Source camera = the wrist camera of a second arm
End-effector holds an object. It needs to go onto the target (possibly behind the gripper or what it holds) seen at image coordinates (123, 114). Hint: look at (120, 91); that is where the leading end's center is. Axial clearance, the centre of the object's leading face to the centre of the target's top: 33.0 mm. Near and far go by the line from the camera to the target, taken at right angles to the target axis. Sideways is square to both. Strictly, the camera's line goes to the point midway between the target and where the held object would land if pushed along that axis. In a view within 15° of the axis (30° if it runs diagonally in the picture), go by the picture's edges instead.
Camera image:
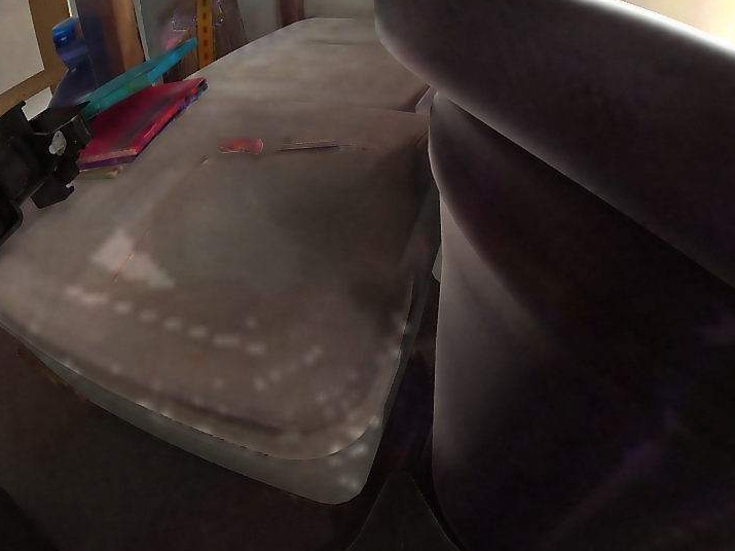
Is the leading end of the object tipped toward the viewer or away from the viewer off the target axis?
Toward
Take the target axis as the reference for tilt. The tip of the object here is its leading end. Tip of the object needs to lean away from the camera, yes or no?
Yes
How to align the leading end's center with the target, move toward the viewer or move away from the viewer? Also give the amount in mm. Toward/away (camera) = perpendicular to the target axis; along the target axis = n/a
Can't tell exactly from this view: probably between 0 mm and 19 mm away. I'd look again from closer, or from another side.
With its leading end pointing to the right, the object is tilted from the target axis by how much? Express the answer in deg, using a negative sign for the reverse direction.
11
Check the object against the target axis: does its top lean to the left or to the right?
Left
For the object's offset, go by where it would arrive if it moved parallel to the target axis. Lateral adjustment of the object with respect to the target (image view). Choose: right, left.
Left
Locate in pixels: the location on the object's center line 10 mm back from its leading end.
(116, 84)
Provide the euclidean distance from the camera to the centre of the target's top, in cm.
60.2 cm
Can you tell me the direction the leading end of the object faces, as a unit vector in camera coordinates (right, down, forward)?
[0.22, 0.72, 0.66]
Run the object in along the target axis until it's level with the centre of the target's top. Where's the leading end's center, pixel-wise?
(126, 115)
